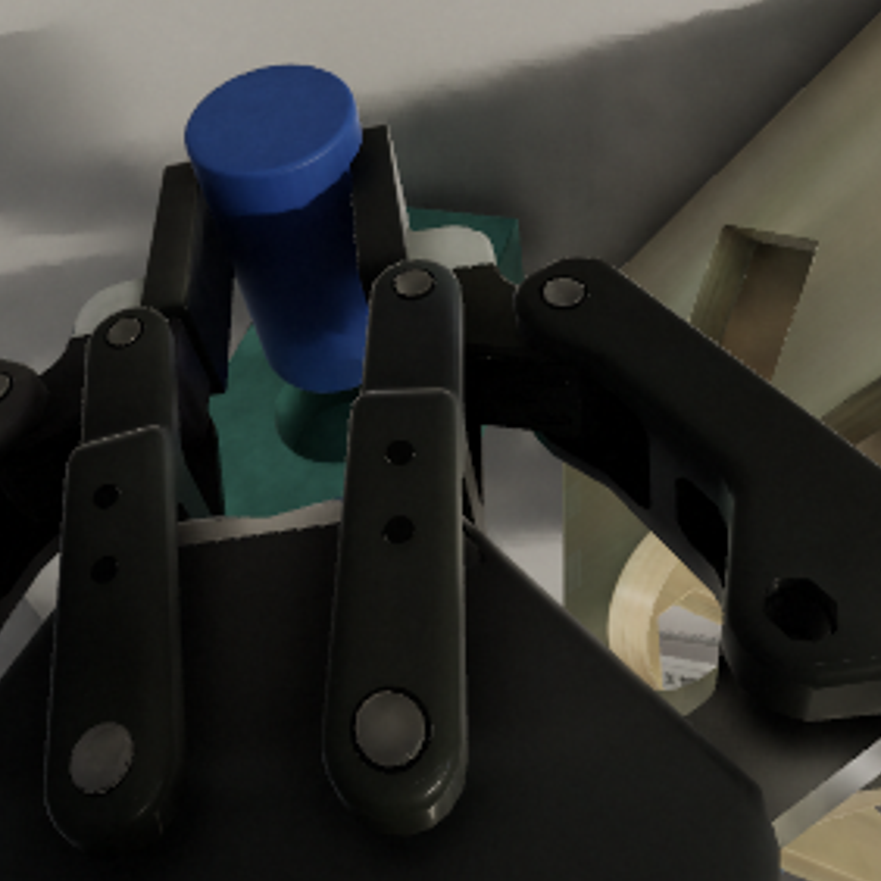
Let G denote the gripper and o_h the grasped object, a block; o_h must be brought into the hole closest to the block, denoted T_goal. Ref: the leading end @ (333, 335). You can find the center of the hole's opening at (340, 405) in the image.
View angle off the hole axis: 40°
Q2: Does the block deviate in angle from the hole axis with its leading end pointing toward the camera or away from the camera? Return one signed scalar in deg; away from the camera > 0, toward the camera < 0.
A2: 5
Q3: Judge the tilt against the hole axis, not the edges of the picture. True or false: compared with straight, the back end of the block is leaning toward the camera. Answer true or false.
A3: true
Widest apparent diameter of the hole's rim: 137 px
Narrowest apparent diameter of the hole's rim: 107 px
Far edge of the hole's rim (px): (326, 356)
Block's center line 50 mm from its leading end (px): (280, 159)
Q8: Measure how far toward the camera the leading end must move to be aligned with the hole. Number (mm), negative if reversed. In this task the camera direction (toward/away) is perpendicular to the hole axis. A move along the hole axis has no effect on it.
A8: 0.1
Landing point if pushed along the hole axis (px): (352, 401)
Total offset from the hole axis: 2.8 mm
